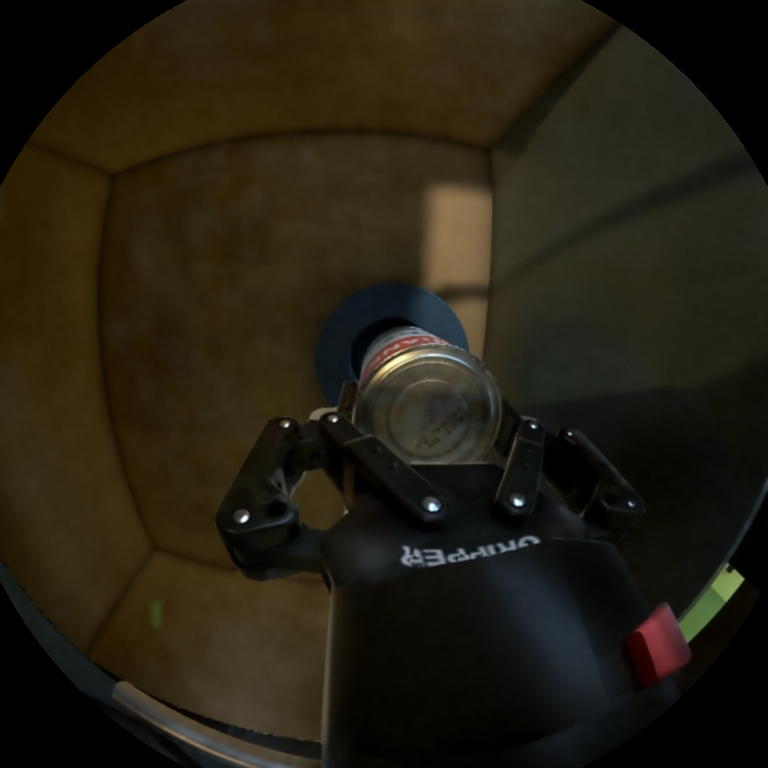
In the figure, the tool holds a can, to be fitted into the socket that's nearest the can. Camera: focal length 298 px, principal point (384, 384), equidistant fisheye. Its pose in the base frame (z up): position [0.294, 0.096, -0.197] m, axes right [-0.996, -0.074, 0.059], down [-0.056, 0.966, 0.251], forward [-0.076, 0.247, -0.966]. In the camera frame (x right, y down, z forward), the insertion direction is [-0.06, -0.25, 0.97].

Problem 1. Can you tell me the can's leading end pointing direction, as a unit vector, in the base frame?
[-0.03, -0.01, -1.00]
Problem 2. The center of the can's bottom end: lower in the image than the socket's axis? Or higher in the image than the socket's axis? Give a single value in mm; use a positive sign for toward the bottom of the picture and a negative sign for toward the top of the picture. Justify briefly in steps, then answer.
Leading end at (406, 371), socket at (394, 362)
Gap along the axis ≈ 3.6 mm
Pushed straight in, it lands at (405, 370)
Its miss has a component of 8.1 px toward the bottom of the picture
Scale that way ≈ 1.17 px/mm
Offset = 8.1 / 1.17 = 6.9 mm
=> 6.9
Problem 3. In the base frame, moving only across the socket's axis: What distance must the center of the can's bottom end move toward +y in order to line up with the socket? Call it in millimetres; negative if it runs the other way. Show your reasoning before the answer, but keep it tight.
Move to the right ≈ -10.1 mm, along [-1.00, -0.07, 0.00]
Move toward the bottom of the picture ≈ -6.9 mm, along [-0.07, 1.00, 0.00]
y: -10.1 × -0.07 + -6.9 × 1.0 = -6.2 mm
=> -6.2
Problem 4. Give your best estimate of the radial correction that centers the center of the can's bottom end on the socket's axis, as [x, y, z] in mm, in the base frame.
[10.6, -6.2, 0.0]
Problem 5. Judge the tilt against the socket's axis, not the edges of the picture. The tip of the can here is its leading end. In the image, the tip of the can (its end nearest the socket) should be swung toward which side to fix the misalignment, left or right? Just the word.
left
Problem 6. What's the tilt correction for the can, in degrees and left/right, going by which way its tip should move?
2° left
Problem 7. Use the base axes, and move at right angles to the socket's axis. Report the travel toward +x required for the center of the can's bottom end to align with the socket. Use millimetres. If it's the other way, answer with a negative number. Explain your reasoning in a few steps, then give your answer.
Move to the right ≈ -10.1 mm, along [-1.00, -0.07, 0.00]
Move toward the bottom of the picture ≈ -6.9 mm, along [-0.07, 1.00, 0.00]
x: -10.1 × -1.0 + -6.9 × -0.07 = 10.6 mm
=> 10.6
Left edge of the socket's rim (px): (348, 363)
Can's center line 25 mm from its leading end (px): (409, 378)
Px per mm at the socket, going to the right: 1.2
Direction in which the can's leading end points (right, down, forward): [-0.03, -0.26, 0.97]
